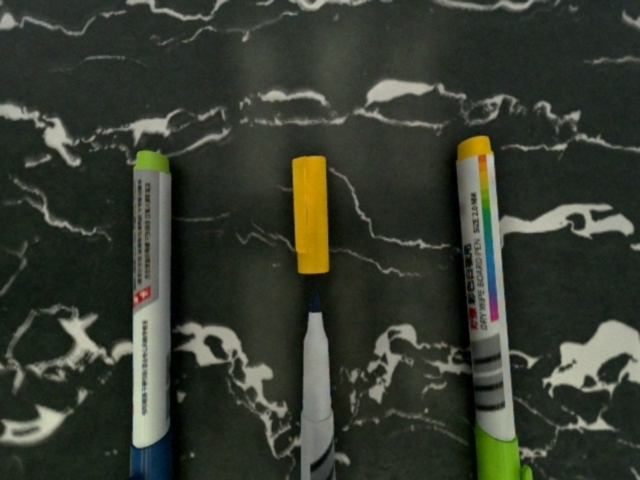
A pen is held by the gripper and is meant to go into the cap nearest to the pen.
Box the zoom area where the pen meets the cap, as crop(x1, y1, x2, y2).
crop(250, 240, 380, 370)
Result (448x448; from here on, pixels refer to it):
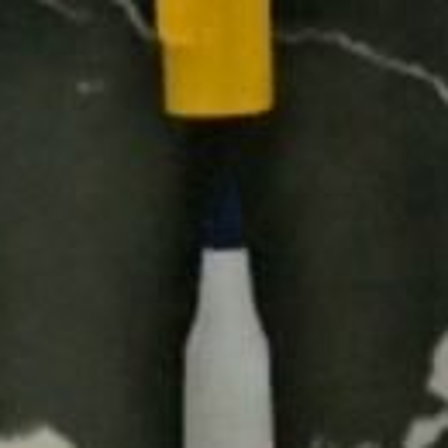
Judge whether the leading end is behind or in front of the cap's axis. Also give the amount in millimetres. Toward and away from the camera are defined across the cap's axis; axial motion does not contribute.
Unclear from this view: somewhere between 8 mm in front and 5 mm behind. A closer look or another angle would help.
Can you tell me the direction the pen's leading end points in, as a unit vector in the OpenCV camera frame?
[-0.02, -0.97, 0.23]
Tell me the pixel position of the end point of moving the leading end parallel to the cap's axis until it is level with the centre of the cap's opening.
[221, 109]
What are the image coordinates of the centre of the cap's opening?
[219, 108]
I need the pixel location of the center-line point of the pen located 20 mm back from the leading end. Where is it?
[227, 386]
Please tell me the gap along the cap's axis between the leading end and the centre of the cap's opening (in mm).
6 mm
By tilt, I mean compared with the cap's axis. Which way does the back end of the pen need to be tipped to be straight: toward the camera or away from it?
The back end needs to be tipped away from the camera.
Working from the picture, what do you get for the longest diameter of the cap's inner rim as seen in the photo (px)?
90 px
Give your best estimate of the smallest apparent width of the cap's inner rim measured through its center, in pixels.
11 px
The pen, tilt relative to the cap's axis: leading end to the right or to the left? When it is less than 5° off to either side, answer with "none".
none
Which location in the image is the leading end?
[223, 171]
